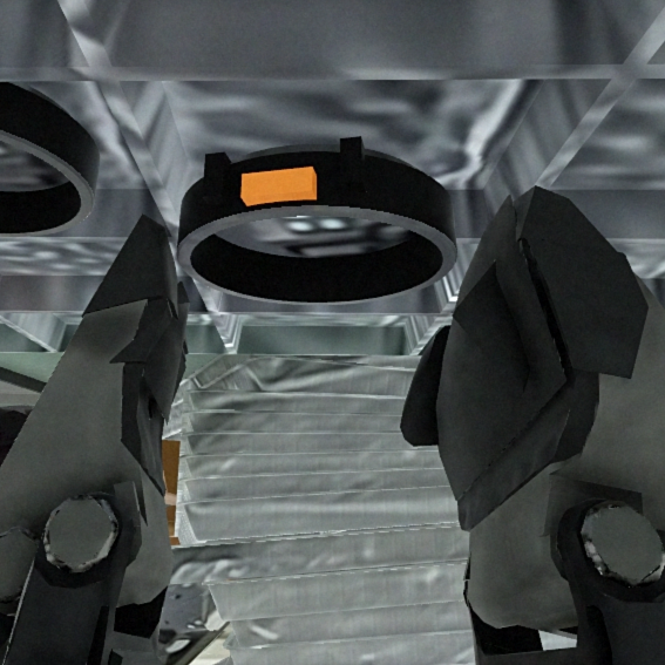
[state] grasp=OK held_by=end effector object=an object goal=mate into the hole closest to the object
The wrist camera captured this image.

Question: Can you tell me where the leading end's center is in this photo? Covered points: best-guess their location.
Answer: [315, 203]
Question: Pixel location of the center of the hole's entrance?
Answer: [348, 176]
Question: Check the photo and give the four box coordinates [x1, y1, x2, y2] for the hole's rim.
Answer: [117, 77, 612, 238]
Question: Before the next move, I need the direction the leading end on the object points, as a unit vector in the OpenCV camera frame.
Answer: [0.02, -0.92, 0.38]
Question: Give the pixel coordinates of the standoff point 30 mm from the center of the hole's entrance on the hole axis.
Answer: [353, 346]
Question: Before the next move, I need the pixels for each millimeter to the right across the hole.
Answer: 5.8
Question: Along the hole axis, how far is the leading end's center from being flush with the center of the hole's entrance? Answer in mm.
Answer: 3.4 mm
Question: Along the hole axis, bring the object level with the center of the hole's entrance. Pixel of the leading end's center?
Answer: [315, 186]
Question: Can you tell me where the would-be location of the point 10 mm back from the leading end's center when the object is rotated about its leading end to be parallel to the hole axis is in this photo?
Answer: [315, 255]
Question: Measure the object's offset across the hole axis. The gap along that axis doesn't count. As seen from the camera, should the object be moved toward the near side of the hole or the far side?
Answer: near
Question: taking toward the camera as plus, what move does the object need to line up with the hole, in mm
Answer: +3.4 mm
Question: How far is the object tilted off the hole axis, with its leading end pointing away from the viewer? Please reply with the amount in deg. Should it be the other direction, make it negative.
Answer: 0
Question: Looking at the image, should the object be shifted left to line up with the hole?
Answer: No
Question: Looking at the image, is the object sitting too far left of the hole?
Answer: Yes
